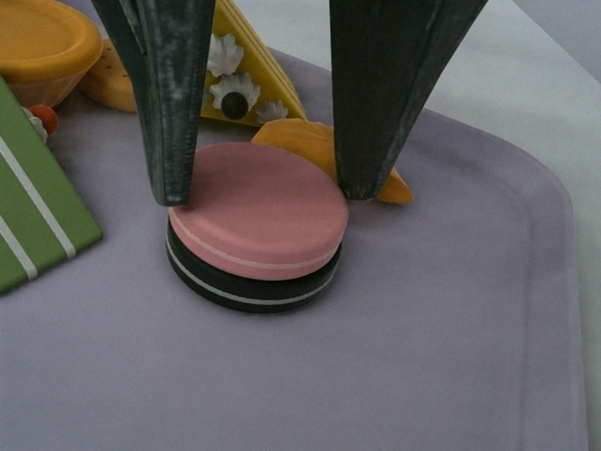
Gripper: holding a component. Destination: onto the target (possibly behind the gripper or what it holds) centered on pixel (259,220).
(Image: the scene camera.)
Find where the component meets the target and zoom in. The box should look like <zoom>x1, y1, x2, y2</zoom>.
<zoom>100, 50, 440, 390</zoom>
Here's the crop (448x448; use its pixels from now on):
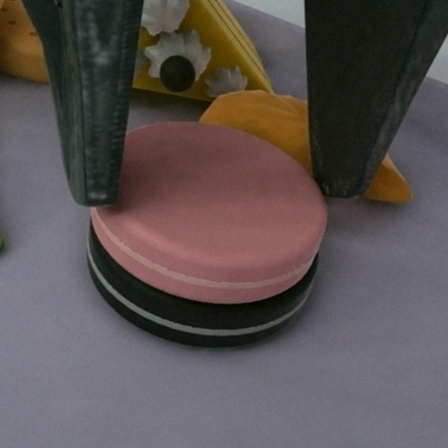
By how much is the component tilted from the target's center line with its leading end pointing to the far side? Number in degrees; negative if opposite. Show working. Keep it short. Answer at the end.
Leading end at [205, 226]
10 mm back along its center line: [215, 185]
If it were straight, that would be at [214, 186]
The difference has a component of 0.5 px to the far side
At about 3.09 px/mm, that's 0.5 / 3.09 = 0.2 mm
Its tail end leans asin(0.2 / 10) = 1° that way, so its leading end points to the near side
So: -1
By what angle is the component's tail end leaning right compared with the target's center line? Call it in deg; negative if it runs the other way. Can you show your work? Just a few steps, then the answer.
Leading end at [205, 226]
10 mm back along its center line: [215, 185]
If it were straight, that would be at [214, 186]
The difference has a component of 0.8 px right
At about 5.32 px/mm, that's 0.8 / 5.32 = 0.2 mm
Its tail end leans asin(0.2 / 10) = 1° that way, so its leading end points left
So: 1
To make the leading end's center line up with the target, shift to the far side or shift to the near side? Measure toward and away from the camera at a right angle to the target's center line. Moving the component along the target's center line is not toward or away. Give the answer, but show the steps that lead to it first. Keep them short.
Leading end at [205, 226], target at [209, 225]
Gap along the axis ≈ 1.9 mm
Pushed straight on, it lands at [203, 233]
Its miss has a component of 9.5 px to the near side
Scale that way ≈ 3.15 px/mm
Offset = 9.5 / 3.15 = 3.0 mm
So: Far side
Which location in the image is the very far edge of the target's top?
[224, 162]
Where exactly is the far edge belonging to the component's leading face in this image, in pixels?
[219, 166]
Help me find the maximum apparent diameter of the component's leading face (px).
226 px
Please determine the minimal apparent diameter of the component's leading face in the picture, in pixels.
139 px
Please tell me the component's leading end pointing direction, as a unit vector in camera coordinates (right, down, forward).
[-0.25, 0.76, 0.60]
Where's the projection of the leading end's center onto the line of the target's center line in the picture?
[211, 218]
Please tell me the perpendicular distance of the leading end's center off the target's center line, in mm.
3.1 mm
